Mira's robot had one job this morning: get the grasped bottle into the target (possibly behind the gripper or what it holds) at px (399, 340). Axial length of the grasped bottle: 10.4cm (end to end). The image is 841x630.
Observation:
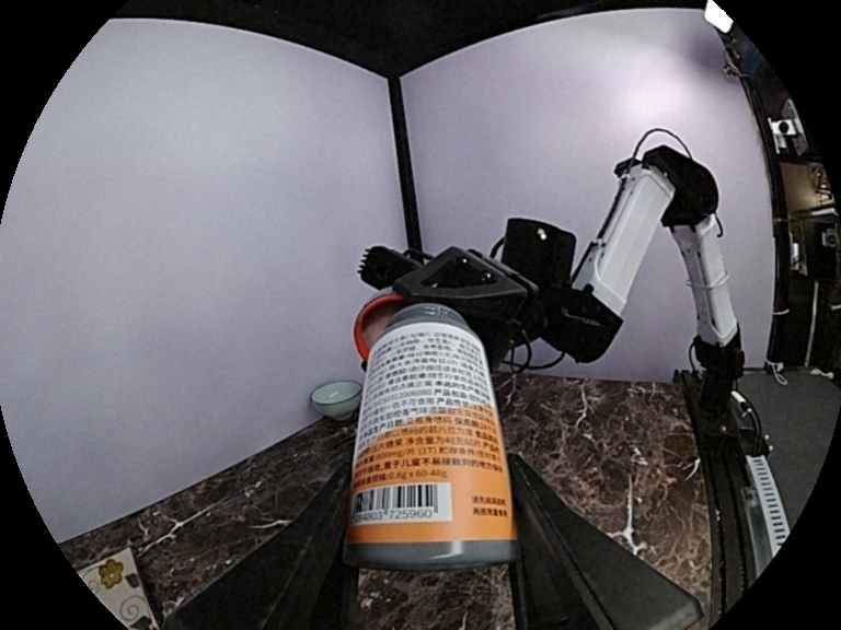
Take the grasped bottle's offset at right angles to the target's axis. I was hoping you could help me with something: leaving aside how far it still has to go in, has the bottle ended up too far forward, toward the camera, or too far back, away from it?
forward
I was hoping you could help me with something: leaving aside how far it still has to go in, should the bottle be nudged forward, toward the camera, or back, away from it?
back
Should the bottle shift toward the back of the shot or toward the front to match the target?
Toward the back
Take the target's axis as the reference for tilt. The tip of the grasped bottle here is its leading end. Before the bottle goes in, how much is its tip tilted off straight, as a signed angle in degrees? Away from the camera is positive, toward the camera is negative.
-15°
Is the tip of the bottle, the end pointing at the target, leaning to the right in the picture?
No
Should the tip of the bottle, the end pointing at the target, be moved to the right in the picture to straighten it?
Yes
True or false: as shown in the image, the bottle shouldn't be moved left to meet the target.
False
